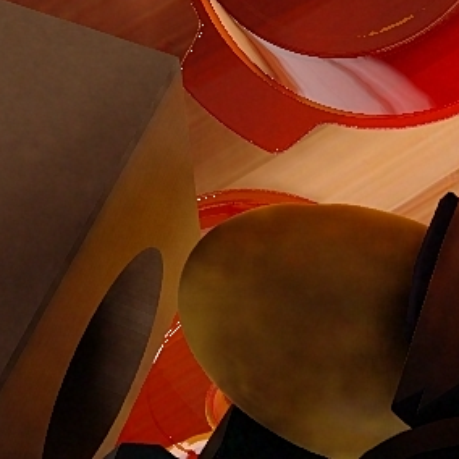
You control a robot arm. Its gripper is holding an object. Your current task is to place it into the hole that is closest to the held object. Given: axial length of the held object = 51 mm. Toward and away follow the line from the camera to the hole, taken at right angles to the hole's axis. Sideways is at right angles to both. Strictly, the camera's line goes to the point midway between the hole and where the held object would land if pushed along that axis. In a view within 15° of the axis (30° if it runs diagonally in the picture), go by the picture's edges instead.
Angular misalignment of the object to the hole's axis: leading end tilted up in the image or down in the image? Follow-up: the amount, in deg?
down, 1 deg

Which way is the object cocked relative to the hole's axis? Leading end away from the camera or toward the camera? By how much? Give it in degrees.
away, 3 deg
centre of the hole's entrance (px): [108, 367]
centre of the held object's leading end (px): [186, 269]
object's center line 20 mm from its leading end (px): [318, 316]
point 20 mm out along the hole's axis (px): [241, 421]
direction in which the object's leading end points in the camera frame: [-0.94, -0.27, 0.22]
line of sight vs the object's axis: 75 deg
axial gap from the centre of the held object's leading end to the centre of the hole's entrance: 5.4 mm
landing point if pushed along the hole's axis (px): [151, 256]
